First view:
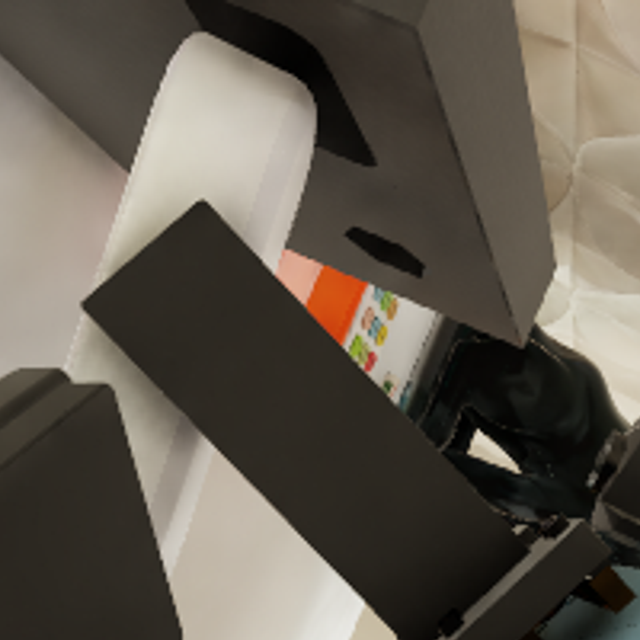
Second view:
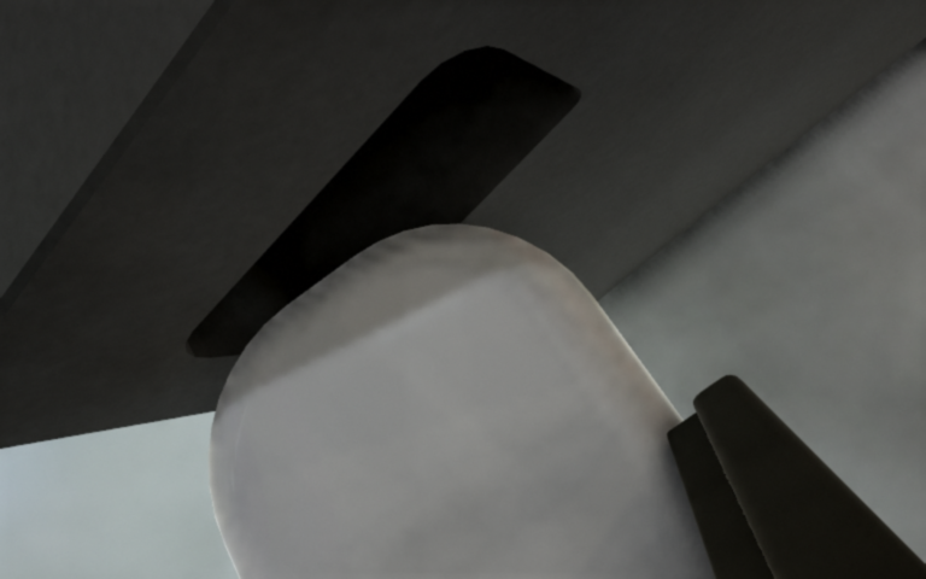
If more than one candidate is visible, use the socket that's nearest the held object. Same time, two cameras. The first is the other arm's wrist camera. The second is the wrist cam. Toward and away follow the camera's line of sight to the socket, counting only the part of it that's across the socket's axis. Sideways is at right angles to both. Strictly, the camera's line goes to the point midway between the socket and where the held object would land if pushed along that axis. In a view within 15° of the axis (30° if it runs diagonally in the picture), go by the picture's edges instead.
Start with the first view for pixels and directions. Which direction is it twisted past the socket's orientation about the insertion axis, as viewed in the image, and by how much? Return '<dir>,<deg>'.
clockwise,20

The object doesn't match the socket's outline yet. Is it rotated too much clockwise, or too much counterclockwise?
It's rotated too much clockwise.

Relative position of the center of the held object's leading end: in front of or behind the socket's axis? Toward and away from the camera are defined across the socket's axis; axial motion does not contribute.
in front

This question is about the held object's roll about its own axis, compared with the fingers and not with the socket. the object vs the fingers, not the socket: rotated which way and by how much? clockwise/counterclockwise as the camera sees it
clockwise, 8°

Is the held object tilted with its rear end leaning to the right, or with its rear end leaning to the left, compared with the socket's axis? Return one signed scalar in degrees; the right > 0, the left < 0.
4

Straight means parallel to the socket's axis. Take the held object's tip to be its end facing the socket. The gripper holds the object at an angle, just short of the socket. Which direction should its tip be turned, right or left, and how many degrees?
Right, 4 degrees
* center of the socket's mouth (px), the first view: (286, 87)
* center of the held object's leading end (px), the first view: (260, 75)
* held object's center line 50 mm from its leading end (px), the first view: (166, 353)
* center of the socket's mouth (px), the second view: (382, 227)
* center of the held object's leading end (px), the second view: (351, 297)
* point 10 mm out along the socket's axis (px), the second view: (431, 304)
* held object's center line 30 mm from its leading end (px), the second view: (497, 548)
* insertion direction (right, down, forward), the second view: [-0.52, -0.79, 0.31]
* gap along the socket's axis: 3.0 mm
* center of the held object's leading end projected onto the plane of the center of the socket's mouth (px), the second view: (338, 275)
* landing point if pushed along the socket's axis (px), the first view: (267, 59)

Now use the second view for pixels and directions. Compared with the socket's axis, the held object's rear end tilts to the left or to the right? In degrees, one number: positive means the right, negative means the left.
0

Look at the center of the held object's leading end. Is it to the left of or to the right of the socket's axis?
left
